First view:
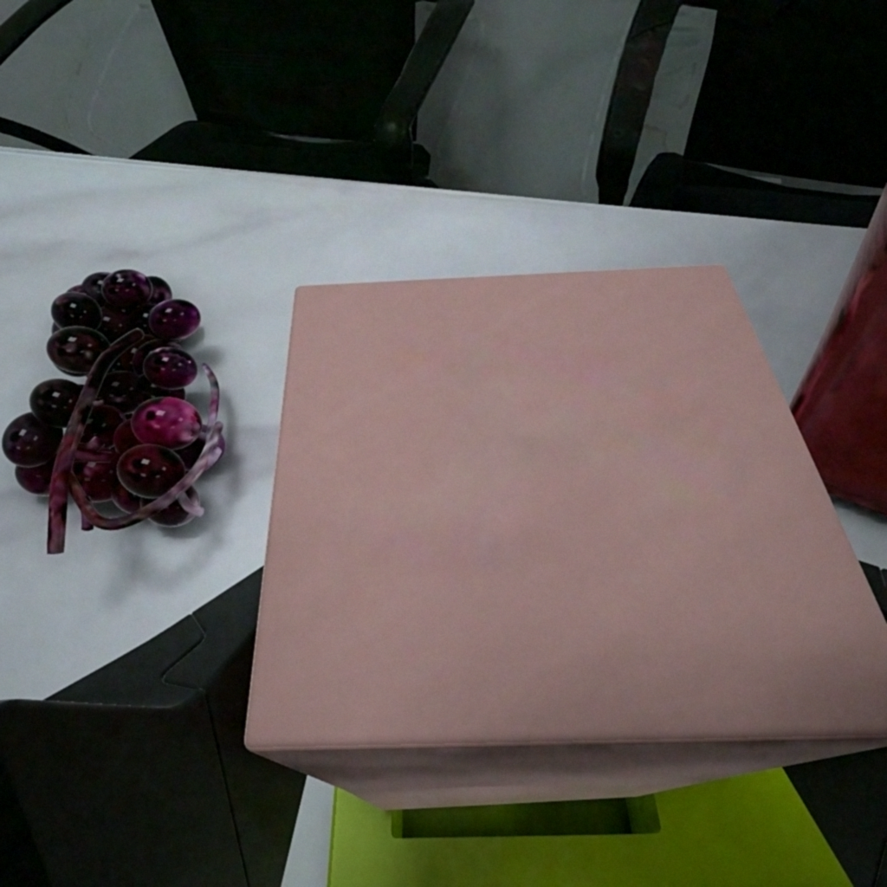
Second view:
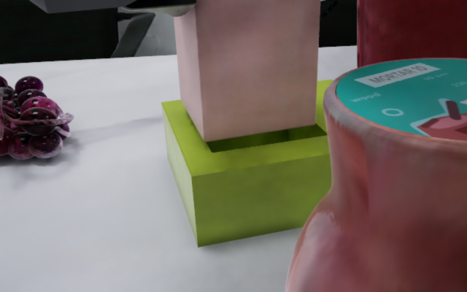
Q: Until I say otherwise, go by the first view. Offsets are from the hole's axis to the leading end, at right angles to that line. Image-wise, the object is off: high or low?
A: High

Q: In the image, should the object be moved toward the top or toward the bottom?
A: Bottom

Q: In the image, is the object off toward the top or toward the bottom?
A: Top

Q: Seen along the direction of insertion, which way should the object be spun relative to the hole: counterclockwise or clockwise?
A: It should be spun clockwise.

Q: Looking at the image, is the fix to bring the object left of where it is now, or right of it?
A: The fix is to bring it right.

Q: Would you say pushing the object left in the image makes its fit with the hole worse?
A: Yes

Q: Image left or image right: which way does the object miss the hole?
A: Image left

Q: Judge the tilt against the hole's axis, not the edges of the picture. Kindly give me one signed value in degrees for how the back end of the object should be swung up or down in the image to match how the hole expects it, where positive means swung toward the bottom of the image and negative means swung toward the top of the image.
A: -3°
